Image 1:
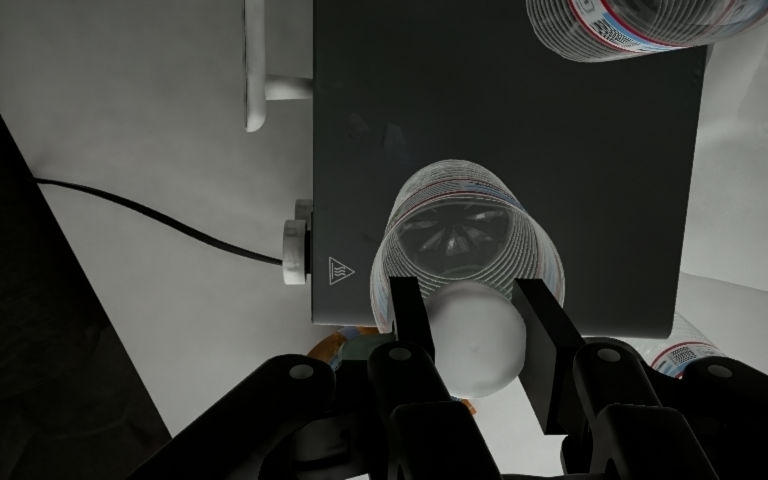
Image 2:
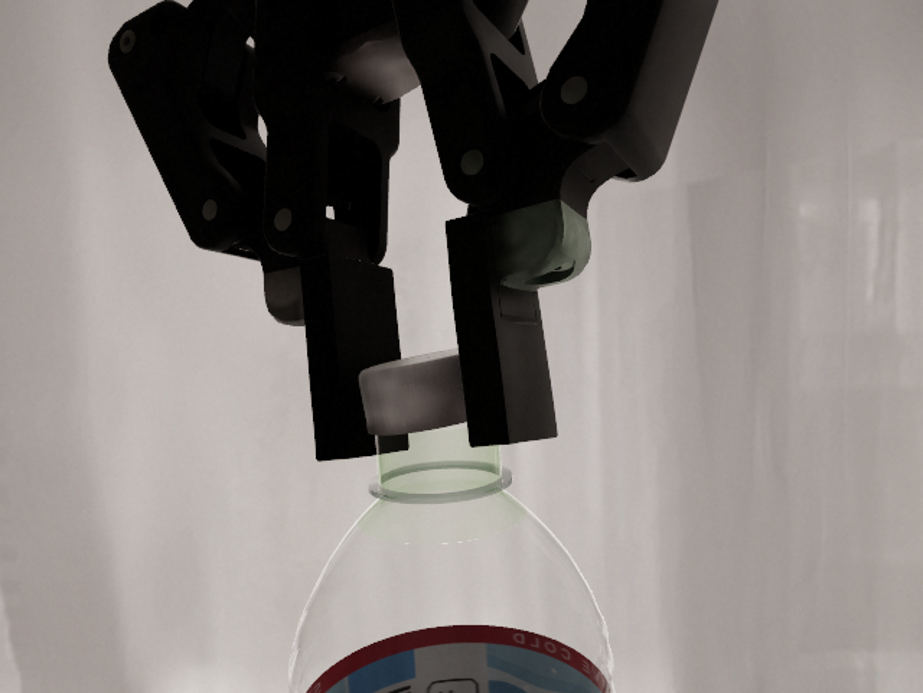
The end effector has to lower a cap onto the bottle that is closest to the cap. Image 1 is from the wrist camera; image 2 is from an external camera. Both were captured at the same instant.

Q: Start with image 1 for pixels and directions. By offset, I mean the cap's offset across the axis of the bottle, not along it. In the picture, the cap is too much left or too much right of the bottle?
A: Too much left
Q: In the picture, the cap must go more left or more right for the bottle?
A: More right
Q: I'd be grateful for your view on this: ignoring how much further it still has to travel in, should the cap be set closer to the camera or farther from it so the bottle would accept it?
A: farther
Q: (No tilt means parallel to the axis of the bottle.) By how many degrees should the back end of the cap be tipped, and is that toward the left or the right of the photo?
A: 8°, toward the left.
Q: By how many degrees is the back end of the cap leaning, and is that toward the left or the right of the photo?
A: 8°, toward the right.
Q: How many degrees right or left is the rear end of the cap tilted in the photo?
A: 8° right.
